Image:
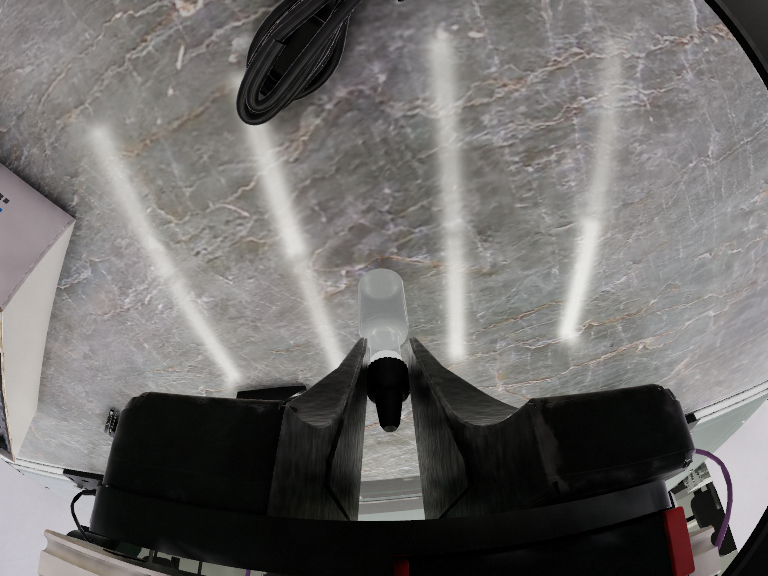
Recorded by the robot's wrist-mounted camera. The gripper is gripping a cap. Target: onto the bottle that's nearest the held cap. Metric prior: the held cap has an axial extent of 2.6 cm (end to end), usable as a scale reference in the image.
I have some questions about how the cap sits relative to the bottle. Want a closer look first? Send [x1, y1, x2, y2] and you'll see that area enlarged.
[330, 350, 450, 470]
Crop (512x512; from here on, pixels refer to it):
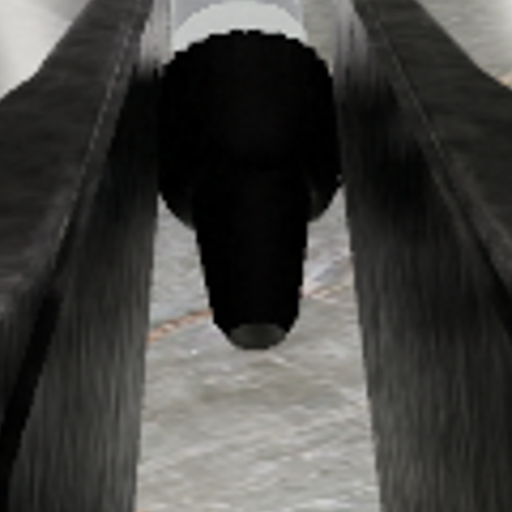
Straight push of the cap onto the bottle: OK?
No. Tilt the cap's rear end 2 degrees away from the camera, pivoting on its leading end. Shift the cap 1.8 mm towards the camera. Then slide it straight on.
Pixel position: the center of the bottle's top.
(238, 43)
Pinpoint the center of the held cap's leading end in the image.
(245, 84)
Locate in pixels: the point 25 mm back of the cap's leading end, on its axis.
(256, 331)
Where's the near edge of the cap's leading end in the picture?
(241, 28)
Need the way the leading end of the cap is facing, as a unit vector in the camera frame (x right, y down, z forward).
[-0.03, -0.63, 0.78]
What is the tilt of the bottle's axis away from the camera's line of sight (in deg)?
52 degrees
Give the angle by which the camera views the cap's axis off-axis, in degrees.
51 degrees
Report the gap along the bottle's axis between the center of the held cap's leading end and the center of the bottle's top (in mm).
3.3 mm
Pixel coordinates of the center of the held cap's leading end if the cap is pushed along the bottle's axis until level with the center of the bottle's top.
(243, 55)
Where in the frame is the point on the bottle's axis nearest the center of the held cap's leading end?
(240, 72)
